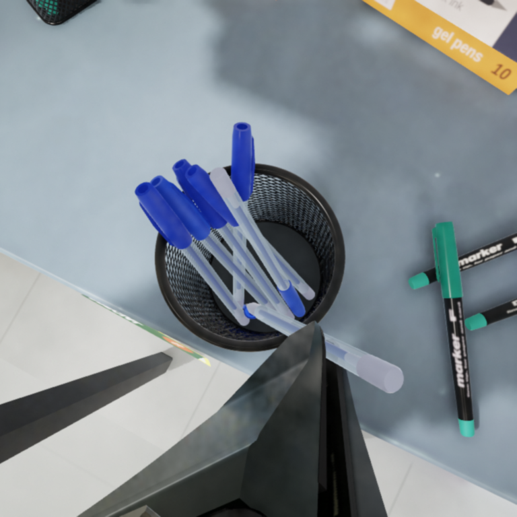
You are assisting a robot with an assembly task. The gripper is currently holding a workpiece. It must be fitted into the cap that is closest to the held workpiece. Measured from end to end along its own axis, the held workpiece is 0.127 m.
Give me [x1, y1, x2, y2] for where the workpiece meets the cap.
[200, 250, 300, 350]
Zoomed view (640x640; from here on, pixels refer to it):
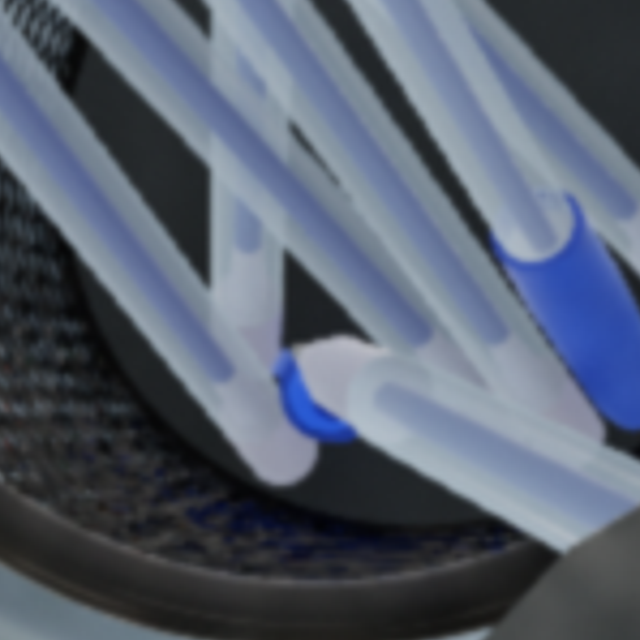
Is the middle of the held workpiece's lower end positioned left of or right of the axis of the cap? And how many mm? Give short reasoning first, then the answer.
Leading end at x=293, y=349, cap at x=329, y=391
Gap along the axis ≈ 14.1 mm
Pushed straight in, it lands at x=300, y=354
Its miss has a component of 29.2 px left
Scale that way ≈ 10.56 px/mm
Offset = 29.2 / 10.56 = 2.8 mm
Final answer: 2.8 mm left
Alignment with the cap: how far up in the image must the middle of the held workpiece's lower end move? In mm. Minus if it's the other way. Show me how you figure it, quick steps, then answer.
Leading end at x=293, y=349, cap at x=329, y=391
Gap along the axis ≈ 14.1 mm
Pushed straight in, it lands at x=300, y=354
Its miss has a component of 37.1 px up in the image
Scale that way ≈ 10.64 px/mm
Offset = 37.1 / 10.64 = 3.5 mm
Final answer: -3.5
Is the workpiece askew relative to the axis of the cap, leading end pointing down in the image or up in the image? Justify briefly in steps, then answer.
Leading end at x=293, y=349
50 mm back along its center line: x=514, y=462
If it were straight, that would be at x=261, y=326
The difference has a component of 135.2 px down in the image
At about 14.4 px/mm, that's 135.2 / 14.4 = 9.4 mm
Its rear end leans asin(9.4 / 50) = 11° that way, so its leading end points up in the image
Final answer: up
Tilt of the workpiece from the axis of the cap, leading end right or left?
left
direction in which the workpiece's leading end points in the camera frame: [-0.34, -0.05, 0.94]
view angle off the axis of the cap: 2°
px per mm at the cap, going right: 10.6
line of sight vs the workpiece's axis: 21°
